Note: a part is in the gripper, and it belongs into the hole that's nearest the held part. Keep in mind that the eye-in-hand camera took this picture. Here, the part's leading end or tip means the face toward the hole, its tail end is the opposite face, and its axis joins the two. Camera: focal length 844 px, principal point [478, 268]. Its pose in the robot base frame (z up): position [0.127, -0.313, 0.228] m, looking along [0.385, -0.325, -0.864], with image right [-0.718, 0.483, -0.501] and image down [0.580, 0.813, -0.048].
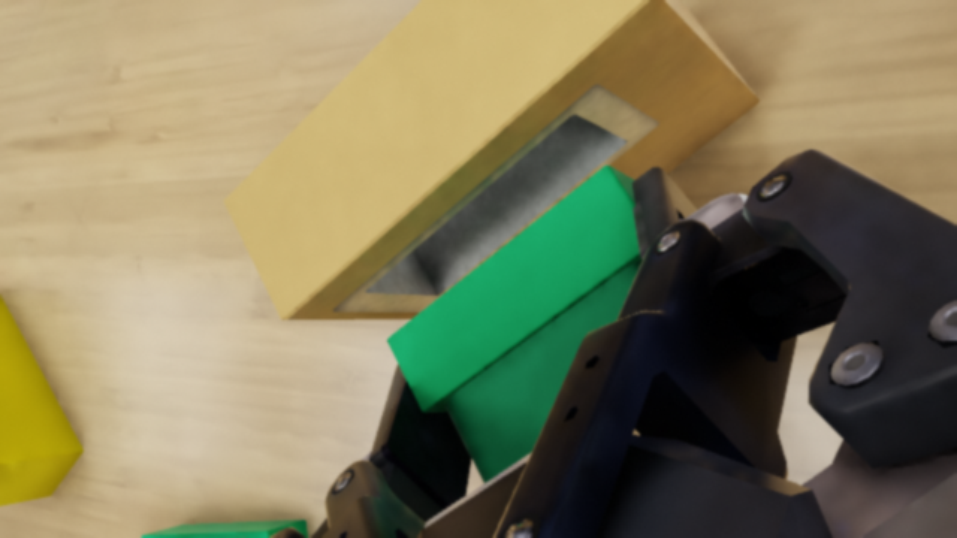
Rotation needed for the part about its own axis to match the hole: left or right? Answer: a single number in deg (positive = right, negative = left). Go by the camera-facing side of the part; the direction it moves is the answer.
-1

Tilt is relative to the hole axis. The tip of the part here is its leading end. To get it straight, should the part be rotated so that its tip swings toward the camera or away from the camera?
Toward the camera

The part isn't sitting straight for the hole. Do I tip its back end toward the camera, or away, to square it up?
Away

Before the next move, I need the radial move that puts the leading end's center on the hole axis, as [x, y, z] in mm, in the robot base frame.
[0.1, 0.0, -2.7]

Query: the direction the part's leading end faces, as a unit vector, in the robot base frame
[0.00, -1.00, -0.06]

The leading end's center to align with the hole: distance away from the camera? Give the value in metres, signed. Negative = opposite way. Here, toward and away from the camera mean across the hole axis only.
0.0025

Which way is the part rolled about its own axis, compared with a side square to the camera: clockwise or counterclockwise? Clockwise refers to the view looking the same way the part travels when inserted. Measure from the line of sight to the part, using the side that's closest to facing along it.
Counterclockwise

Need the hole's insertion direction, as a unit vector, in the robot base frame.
[0.00, -1.00, 0.00]

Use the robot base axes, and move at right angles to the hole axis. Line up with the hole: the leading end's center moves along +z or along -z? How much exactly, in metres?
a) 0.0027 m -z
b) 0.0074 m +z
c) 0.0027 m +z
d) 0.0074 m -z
a

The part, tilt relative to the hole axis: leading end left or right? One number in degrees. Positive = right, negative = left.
1
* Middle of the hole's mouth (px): [497, 216]
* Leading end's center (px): [523, 266]
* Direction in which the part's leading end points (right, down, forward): [-0.45, -0.81, 0.38]
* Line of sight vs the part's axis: 69°
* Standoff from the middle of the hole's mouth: 0.0145 m
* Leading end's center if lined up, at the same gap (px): [528, 267]
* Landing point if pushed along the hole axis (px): [491, 215]
